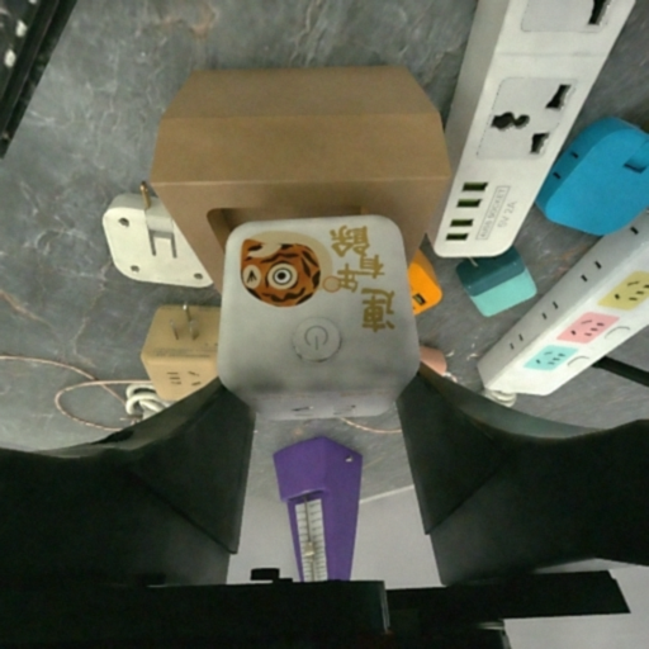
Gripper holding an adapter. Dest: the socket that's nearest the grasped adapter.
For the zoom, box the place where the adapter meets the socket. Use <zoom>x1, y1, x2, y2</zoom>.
<zoom>130, 60, 530, 460</zoom>
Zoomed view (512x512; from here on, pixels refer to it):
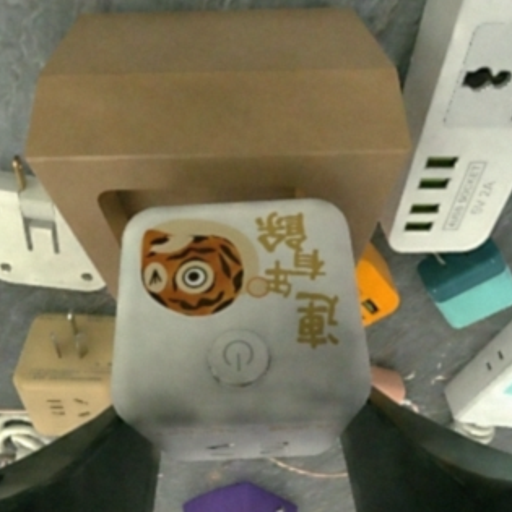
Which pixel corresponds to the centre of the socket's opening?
(208, 246)
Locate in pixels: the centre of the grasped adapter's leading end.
(238, 257)
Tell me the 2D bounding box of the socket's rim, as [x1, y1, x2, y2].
[91, 185, 308, 288]
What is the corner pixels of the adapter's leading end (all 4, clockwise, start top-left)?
(138, 203), (328, 193), (308, 295), (176, 301)
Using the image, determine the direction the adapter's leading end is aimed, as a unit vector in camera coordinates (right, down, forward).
[-0.04, -0.92, 0.39]
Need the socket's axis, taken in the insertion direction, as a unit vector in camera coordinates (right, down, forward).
[-0.03, -0.94, 0.34]
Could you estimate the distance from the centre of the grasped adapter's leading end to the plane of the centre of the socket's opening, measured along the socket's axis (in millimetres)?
13.5
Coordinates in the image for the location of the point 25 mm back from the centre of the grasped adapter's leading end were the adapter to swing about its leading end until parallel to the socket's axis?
(240, 332)
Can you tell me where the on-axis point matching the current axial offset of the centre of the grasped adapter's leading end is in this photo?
(208, 280)
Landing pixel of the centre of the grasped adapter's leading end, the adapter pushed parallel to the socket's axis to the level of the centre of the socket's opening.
(237, 220)
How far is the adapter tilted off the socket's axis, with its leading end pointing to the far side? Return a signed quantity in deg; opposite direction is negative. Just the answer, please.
3
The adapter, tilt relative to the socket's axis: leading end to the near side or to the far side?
far side
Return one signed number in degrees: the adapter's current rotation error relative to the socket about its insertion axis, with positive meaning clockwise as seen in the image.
-2
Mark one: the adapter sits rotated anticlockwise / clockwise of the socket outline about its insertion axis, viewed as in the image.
anticlockwise
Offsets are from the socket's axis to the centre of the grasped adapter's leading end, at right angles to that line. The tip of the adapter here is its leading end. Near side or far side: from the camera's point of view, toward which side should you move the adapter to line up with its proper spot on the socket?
Far side
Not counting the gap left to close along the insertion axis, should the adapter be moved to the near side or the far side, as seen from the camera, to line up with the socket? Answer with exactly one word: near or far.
far
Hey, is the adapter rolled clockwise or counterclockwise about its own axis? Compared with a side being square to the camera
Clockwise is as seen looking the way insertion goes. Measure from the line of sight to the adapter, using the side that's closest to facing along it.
counterclockwise
